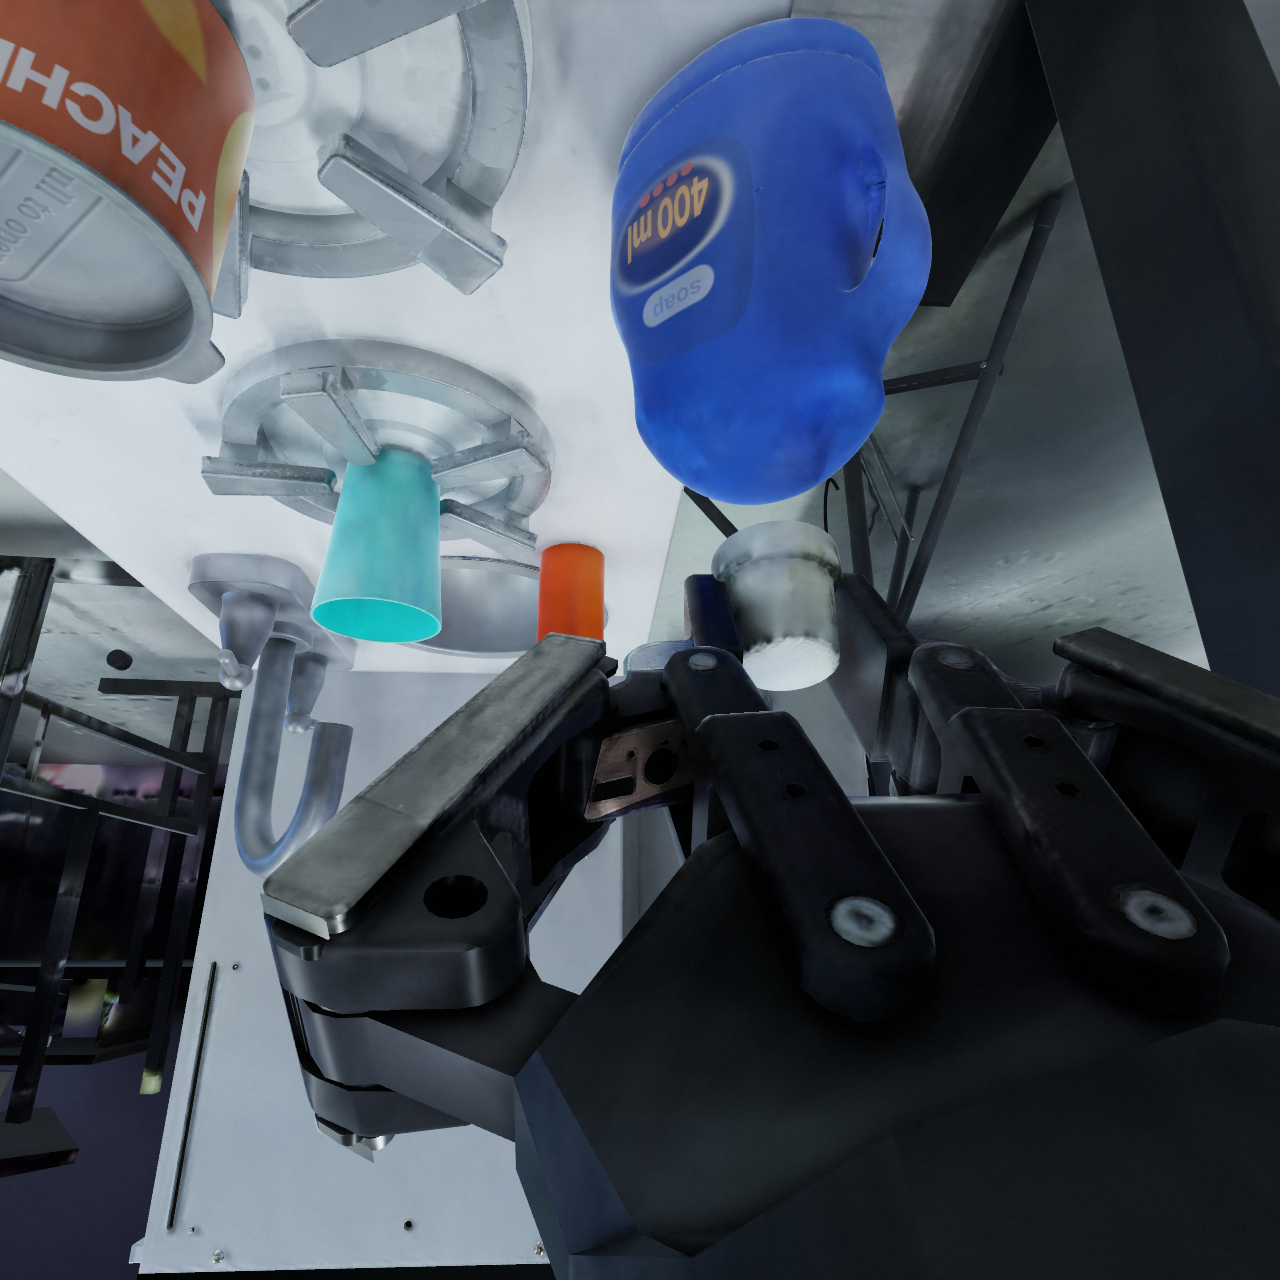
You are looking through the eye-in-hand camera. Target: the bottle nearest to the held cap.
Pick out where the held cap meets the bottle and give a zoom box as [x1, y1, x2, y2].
[580, 410, 950, 780]
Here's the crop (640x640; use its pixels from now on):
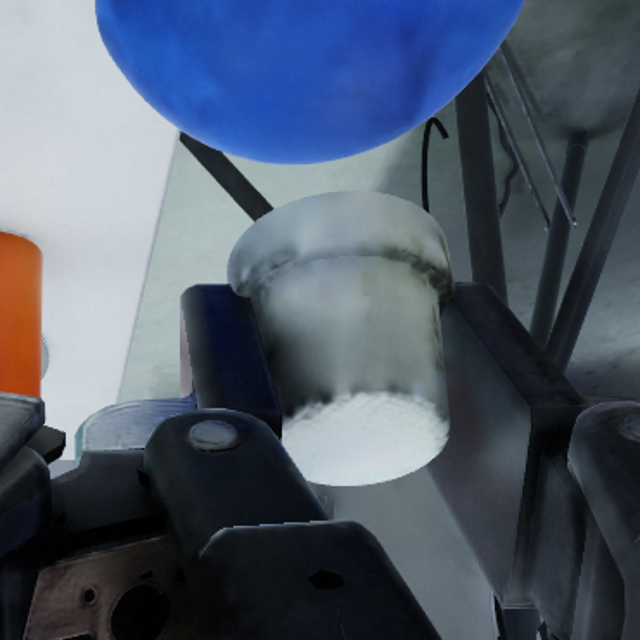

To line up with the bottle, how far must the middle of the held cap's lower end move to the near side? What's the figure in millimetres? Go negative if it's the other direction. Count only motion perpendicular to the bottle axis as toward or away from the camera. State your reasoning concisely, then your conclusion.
Leading end at (335, 261), bottle at (330, 136)
Gap along the axis ≈ 17.6 mm
Pushed straight on, it lands at (327, 130)
Its miss has a component of 6.6 px to the near side
Scale that way ≈ 4.23 px/mm
Offset = 6.6 / 4.23 = 1.6 mm
=> -1.6

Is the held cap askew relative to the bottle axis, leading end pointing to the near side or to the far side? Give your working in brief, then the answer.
If it were straight, the held cap would be seen about 65° from end-on
It's seen about 52° from end-on
Its back end leans 65 - 52 = 13° to the near side, so its leading end points to the far side
=> Far side

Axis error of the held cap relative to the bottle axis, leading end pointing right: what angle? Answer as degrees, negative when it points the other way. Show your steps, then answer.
Leading end at (335, 261)
20 mm back along its center line: (354, 405)
If it were straight, that would be at (346, 423)
The difference has a component of 9.4 px right
At about 9.21 px/mm, that's 9.4 / 9.21 = 1.0 mm
Its back end leans asin(1.0 / 20) = 3° that way, so its leading end points left
=> -3
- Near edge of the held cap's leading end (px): (329, 189)
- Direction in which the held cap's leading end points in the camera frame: [-0.01, -0.83, 0.55]
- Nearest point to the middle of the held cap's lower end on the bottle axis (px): (339, 267)
